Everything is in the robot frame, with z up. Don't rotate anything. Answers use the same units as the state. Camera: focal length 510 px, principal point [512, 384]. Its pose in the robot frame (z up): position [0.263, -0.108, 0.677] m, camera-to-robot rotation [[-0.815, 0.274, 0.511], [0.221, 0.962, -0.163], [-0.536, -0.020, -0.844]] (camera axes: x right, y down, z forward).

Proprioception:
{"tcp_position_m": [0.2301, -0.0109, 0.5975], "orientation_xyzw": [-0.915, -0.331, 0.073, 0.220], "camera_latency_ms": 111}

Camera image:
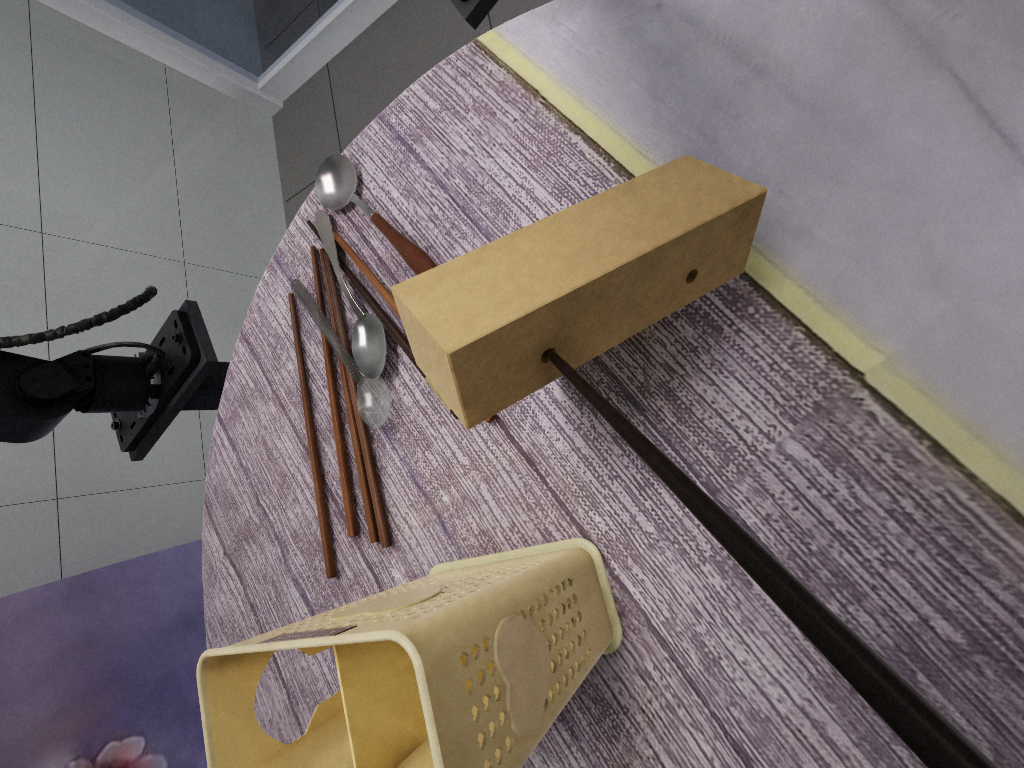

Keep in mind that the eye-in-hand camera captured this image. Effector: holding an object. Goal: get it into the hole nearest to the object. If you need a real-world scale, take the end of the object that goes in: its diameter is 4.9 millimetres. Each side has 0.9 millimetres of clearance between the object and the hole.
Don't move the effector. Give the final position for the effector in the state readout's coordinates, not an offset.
[0.2301, -0.0109, 0.5975]
